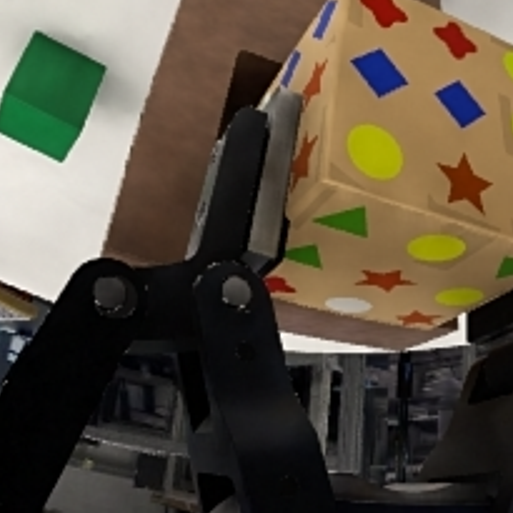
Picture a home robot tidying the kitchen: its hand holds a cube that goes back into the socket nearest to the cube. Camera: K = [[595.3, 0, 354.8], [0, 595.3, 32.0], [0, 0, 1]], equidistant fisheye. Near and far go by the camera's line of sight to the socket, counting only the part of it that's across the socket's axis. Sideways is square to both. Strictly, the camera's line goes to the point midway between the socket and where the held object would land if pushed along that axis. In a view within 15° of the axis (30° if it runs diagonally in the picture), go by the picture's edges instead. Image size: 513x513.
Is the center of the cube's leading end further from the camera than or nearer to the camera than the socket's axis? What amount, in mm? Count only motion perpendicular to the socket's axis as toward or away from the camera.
Nearer, 24.9 mm
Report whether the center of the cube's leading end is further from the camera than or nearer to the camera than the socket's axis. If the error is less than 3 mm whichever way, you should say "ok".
Nearer
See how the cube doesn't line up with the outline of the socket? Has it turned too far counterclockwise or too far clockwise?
clockwise
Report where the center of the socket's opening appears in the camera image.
(310, 149)
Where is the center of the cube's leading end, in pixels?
(337, 218)
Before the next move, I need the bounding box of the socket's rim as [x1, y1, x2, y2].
[201, 47, 394, 258]
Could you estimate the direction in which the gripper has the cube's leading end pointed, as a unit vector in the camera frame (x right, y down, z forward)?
[-0.46, 0.62, 0.63]
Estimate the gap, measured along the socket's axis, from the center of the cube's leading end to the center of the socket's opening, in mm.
19.9 mm
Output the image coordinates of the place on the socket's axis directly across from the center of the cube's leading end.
(338, 118)
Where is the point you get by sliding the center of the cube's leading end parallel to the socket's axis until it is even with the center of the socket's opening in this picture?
(306, 243)
